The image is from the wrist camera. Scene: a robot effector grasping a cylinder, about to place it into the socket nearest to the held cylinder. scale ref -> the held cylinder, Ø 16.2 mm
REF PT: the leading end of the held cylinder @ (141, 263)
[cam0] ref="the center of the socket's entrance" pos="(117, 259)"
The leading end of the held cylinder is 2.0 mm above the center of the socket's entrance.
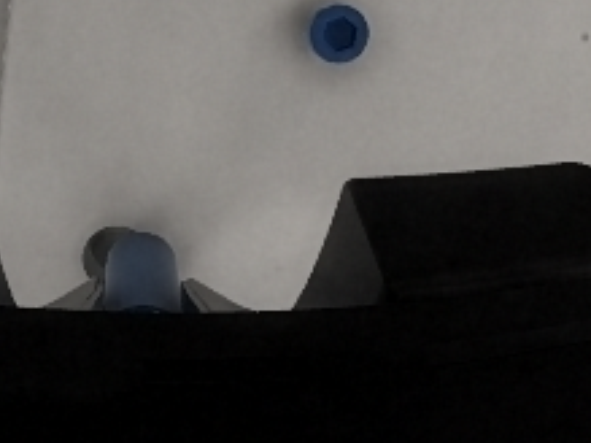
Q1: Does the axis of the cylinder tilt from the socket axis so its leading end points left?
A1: Yes

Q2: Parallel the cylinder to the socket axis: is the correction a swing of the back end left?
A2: Yes

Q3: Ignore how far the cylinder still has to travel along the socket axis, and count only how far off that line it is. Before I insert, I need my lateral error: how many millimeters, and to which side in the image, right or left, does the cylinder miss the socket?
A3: 5.6 mm, right

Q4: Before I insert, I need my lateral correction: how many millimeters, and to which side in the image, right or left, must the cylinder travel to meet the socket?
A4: 5.6 mm, left
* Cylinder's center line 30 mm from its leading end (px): (142, 308)
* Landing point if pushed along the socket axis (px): (142, 261)
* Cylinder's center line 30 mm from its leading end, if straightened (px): (132, 307)
